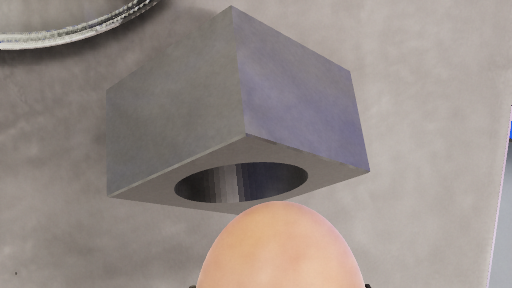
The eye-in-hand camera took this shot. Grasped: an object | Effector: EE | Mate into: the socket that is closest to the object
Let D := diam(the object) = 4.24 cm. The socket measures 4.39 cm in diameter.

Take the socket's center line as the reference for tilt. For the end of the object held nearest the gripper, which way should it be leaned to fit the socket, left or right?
right

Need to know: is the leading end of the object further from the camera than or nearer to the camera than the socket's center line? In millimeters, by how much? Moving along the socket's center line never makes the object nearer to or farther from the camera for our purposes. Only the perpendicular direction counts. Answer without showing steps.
Nearer, 31 mm

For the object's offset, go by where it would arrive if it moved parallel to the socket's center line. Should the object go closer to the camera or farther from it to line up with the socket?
Farther

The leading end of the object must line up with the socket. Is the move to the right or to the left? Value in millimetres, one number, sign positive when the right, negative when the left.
-10

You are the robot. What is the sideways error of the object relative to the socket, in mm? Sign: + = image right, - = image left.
+10 mm
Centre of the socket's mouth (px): [241, 184]
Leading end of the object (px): [279, 202]
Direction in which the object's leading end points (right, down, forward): [0.00, -0.93, 0.36]
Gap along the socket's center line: 15 mm
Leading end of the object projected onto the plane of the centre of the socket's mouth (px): [272, 149]
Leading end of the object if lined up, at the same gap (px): [246, 230]
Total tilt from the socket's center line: 7°
